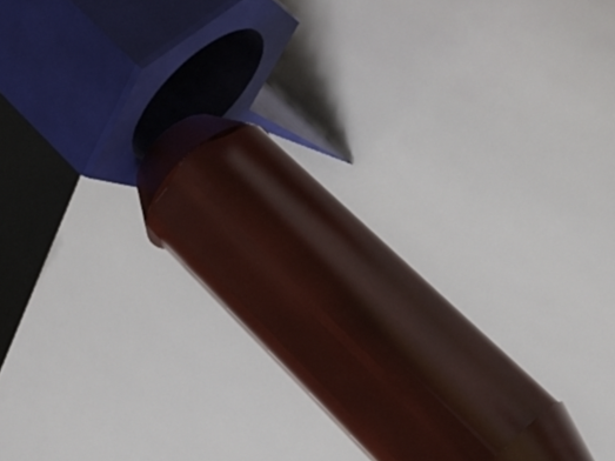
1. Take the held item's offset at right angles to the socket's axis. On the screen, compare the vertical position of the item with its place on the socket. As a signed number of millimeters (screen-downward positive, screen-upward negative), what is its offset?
+5.5 mm
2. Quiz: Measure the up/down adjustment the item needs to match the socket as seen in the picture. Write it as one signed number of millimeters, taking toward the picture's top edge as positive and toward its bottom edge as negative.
+5.5 mm
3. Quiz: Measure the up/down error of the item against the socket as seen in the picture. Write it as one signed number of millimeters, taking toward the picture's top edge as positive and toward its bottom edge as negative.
-5.5 mm
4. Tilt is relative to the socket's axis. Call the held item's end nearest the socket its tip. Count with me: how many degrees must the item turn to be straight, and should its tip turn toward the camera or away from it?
11 degrees, toward the camera.
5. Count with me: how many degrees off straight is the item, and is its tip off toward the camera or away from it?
11 degrees, away from the camera.
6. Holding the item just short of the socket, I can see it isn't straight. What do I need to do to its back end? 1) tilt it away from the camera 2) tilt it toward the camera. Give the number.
1
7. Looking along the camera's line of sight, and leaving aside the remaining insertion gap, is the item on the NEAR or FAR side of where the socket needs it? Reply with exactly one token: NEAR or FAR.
FAR
